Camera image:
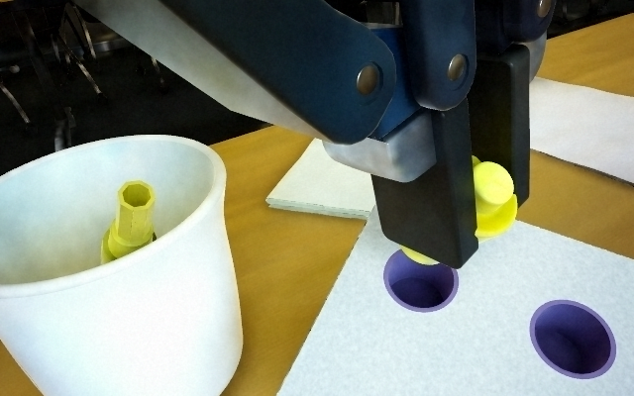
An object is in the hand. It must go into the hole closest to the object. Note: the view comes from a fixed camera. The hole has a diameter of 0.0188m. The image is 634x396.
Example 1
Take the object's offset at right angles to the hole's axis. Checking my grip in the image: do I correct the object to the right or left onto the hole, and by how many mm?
Right, 2 mm
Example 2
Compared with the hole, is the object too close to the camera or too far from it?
Too far
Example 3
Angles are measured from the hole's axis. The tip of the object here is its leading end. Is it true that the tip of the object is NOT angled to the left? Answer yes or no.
no
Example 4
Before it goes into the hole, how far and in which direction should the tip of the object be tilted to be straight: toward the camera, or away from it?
5.3° toward the camera
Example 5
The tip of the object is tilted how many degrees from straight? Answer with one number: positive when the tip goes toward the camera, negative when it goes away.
-5.3°
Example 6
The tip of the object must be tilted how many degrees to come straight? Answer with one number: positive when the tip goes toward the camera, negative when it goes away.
+5.3°
